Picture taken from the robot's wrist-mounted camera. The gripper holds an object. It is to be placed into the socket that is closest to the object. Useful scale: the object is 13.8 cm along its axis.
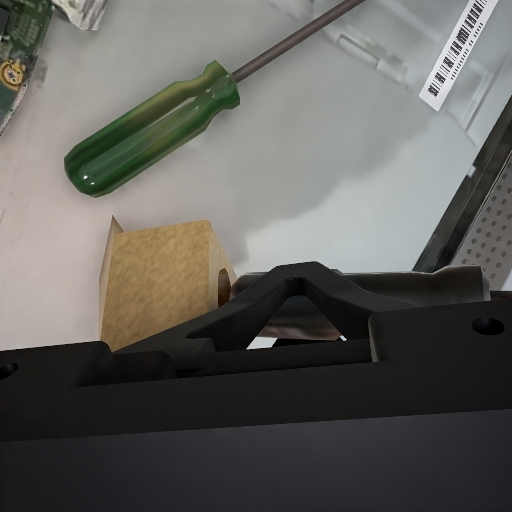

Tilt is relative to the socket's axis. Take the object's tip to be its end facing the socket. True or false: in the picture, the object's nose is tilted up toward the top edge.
True

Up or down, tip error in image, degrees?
Up 6°

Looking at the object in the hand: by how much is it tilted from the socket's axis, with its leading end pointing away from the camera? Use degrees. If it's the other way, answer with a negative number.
+11

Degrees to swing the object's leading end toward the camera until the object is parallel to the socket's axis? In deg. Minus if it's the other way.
+11
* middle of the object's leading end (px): (236, 303)
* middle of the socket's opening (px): (226, 305)
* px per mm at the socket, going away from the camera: 0.7
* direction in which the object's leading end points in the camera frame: [-0.94, 0.04, 0.34]
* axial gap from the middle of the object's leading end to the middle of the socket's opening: 2.3 mm
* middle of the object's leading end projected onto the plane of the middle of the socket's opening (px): (229, 304)
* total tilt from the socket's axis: 13°
